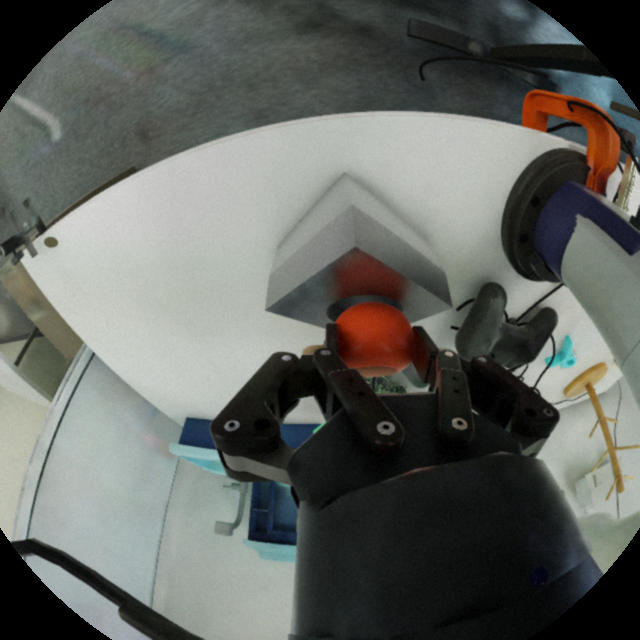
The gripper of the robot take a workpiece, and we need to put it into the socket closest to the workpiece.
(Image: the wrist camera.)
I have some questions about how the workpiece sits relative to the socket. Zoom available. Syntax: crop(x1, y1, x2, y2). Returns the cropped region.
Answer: crop(290, 230, 460, 400)
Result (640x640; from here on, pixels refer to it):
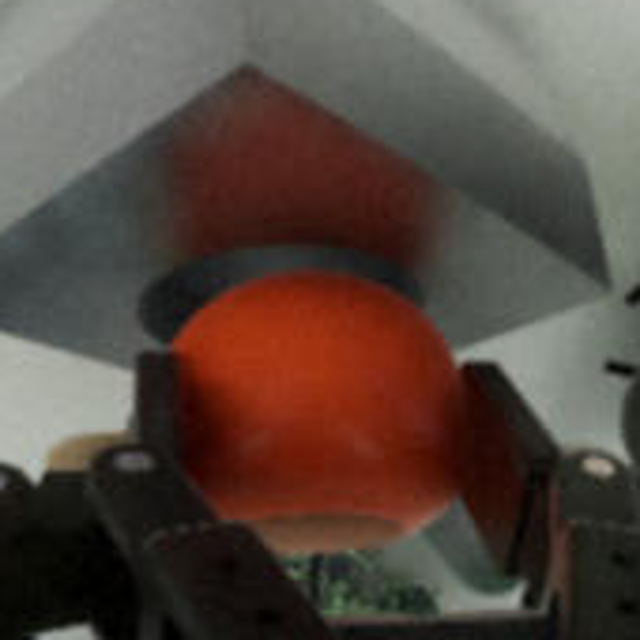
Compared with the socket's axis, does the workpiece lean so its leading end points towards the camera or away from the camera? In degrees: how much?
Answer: 2 degrees away
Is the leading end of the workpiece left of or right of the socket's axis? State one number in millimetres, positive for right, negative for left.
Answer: +5
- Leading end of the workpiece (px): (305, 306)
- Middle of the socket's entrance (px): (281, 312)
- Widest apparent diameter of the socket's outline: 290 px
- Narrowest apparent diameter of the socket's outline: 120 px
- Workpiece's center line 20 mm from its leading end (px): (309, 405)
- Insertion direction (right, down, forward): [0.02, -0.92, 0.39]
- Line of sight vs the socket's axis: 66 degrees
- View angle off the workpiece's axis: 64 degrees
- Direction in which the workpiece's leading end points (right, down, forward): [0.04, -0.91, 0.41]
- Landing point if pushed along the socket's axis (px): (305, 302)
